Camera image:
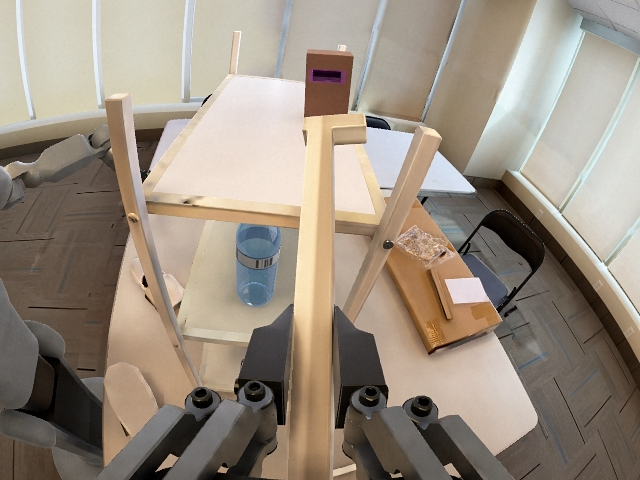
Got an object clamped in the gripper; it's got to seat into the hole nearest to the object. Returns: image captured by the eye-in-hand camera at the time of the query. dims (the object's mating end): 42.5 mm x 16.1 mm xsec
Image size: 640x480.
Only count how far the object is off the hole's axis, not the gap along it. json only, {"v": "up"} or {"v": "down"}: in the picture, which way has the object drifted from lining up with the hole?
{"v": "up"}
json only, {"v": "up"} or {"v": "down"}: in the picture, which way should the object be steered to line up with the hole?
{"v": "down"}
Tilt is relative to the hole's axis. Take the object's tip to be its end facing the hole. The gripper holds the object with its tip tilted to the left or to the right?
The tip is tilted to the right.
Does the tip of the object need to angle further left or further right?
Further left
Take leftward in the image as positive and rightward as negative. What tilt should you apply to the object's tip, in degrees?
2°
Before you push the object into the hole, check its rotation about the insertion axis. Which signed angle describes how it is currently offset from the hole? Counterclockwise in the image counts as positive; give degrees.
+10°
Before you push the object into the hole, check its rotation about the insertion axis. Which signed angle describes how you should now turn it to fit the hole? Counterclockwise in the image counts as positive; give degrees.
-10°
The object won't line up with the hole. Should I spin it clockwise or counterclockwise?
Spin it 10° clockwise.
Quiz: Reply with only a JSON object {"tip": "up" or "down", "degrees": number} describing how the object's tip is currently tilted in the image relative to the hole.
{"tip": "up", "degrees": 13}
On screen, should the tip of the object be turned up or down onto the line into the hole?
down
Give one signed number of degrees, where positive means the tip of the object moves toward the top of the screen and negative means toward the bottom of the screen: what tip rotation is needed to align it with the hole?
-13
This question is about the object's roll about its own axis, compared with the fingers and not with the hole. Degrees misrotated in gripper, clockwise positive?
-10°
